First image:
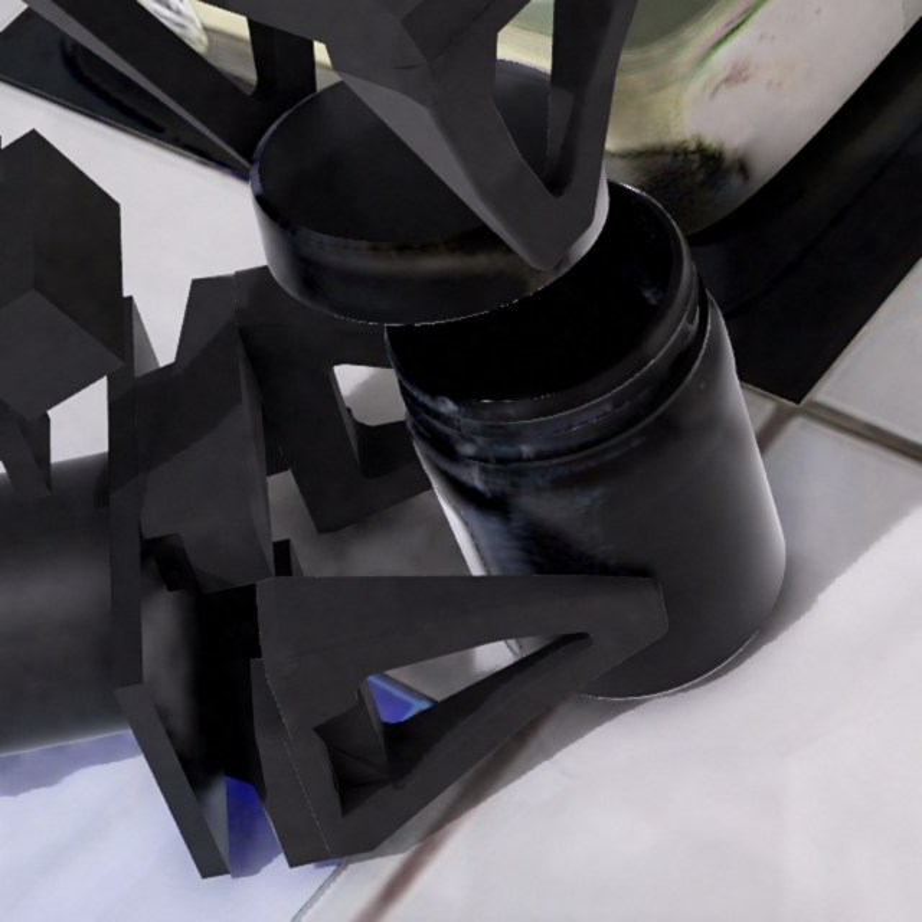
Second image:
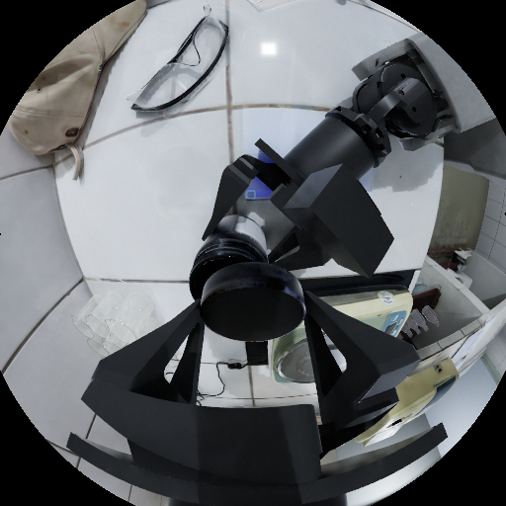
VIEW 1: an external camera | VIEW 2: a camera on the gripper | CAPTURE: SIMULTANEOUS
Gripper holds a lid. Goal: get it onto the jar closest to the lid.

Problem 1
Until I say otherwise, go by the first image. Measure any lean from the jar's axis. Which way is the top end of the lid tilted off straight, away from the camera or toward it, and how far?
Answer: Away from the camera, 8 degrees
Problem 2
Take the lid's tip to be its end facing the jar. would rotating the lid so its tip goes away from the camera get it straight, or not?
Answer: yes
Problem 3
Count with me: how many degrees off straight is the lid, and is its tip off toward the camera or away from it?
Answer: 8 degrees, toward the camera.
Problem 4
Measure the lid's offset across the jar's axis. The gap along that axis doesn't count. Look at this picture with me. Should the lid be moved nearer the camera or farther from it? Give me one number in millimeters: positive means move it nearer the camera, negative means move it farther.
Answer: +13.5 mm
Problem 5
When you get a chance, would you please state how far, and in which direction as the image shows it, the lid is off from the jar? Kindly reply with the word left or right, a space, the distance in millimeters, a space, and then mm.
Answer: left 12.4 mm
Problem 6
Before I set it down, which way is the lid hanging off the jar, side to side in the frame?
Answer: Left
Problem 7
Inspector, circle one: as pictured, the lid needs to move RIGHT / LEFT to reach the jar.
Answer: Right
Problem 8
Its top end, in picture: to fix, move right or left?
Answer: left
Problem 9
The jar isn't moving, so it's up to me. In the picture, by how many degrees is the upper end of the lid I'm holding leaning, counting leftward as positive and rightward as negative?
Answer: -9°
